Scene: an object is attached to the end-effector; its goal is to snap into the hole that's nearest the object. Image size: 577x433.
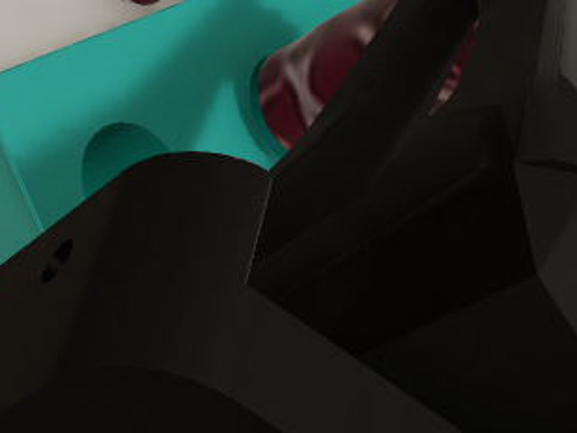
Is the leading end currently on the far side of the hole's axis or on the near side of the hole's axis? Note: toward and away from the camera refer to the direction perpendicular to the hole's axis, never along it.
Near side

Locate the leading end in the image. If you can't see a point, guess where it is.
(298, 106)

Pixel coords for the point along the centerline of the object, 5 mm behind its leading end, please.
(320, 96)

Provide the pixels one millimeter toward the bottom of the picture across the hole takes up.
7.4

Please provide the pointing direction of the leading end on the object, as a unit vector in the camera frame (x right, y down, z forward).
[-0.58, 0.34, 0.74]

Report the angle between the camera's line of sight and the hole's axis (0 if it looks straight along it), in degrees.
39°

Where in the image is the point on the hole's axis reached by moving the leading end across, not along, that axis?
(313, 103)

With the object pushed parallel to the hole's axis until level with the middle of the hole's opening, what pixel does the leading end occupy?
(281, 114)

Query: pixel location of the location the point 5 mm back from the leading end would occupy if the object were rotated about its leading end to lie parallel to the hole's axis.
(320, 96)
